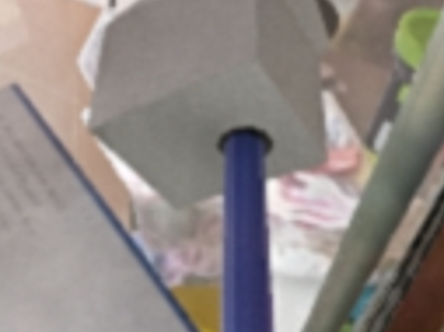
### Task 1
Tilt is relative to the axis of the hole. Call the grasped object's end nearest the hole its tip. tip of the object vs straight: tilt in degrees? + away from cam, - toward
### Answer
+6°
